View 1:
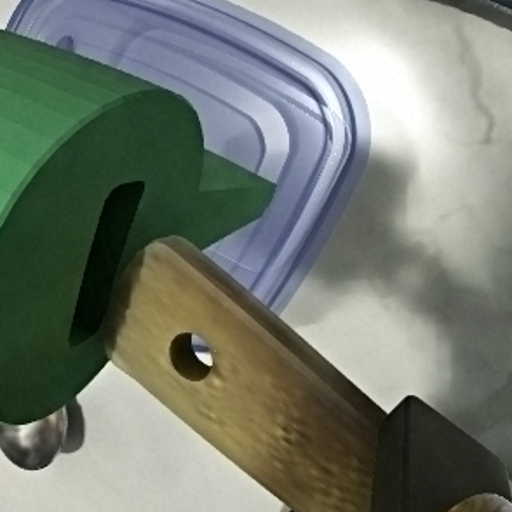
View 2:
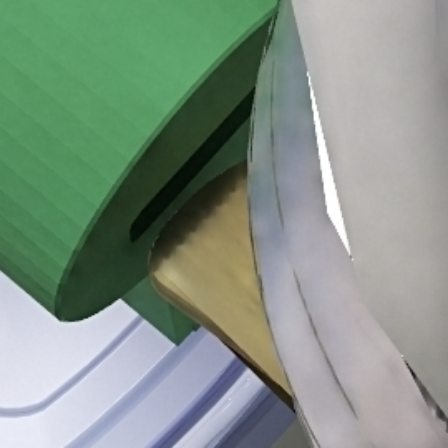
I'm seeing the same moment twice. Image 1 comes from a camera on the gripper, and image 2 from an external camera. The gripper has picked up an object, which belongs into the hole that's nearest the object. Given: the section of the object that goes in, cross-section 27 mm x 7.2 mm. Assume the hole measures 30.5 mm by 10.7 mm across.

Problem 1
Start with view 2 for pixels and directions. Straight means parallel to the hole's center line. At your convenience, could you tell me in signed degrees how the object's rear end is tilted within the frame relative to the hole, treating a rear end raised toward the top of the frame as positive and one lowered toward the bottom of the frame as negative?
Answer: -5°
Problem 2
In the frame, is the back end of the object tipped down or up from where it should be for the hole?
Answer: down
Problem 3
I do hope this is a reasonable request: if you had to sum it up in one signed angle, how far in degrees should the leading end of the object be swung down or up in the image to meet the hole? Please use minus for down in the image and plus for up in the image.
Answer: -5°
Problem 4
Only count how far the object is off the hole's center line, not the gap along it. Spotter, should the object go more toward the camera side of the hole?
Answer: Yes
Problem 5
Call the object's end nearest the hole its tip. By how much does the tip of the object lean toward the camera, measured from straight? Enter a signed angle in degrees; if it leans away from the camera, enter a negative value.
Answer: -8°
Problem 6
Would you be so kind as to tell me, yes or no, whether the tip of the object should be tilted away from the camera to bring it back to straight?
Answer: No
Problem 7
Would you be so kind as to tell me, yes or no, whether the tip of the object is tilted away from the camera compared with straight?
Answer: Yes
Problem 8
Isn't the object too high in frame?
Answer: No
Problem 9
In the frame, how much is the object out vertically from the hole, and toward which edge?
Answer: 5 mm, toward the bottom edge
